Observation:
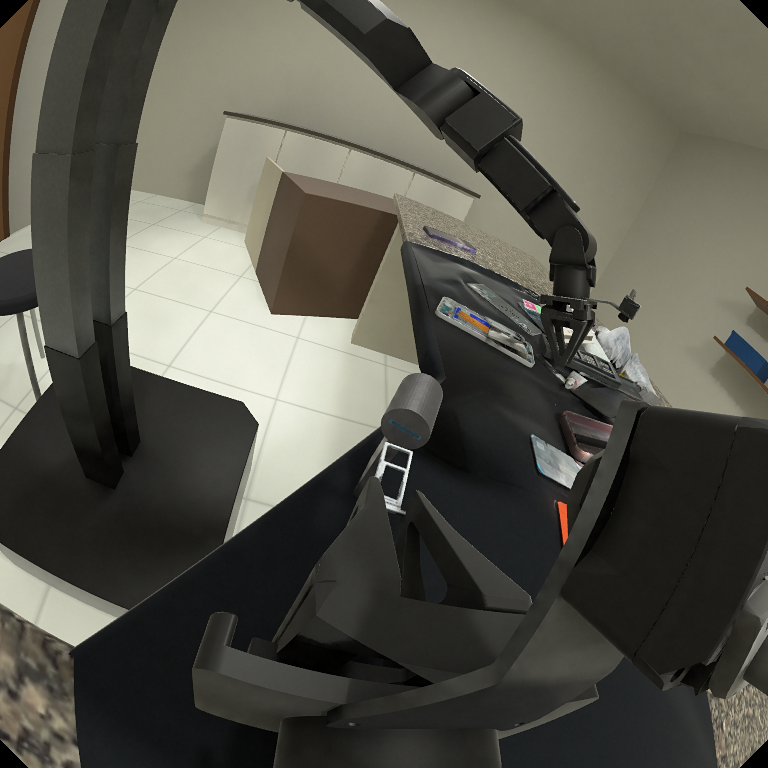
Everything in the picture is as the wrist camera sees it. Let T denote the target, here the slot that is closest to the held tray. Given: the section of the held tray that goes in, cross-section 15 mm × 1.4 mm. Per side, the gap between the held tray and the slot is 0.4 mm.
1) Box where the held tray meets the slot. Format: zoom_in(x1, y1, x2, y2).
zoom_in(340, 390, 470, 520)
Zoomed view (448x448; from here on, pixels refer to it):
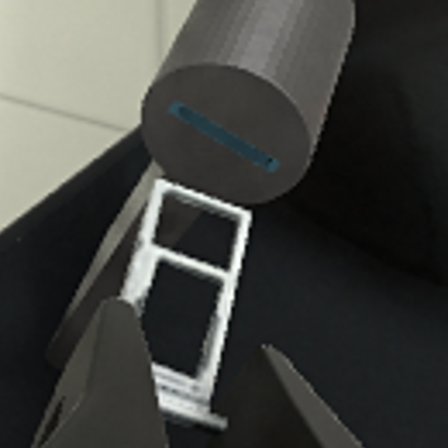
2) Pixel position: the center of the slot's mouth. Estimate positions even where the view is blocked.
x=224, y=136
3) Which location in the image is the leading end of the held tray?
x=203, y=196
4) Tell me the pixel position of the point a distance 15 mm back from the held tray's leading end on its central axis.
x=181, y=291
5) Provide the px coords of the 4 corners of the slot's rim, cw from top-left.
x=181, y=104, x=273, y=159, x=266, y=168, x=174, y=114
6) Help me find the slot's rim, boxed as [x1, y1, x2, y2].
[174, 104, 273, 168]
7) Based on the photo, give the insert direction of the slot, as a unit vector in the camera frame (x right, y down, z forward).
[0.30, -0.49, 0.82]
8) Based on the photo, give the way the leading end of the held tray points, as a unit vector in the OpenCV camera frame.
[0.22, -0.76, 0.61]
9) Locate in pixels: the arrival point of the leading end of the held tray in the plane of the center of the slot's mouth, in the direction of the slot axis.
x=228, y=137
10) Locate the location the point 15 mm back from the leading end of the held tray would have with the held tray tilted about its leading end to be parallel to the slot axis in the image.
x=172, y=267
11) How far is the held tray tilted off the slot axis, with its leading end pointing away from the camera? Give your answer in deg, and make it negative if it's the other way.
-18
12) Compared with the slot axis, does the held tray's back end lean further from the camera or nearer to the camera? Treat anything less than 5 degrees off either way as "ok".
Further
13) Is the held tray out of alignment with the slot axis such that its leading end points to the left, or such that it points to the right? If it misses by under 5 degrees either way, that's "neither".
Left
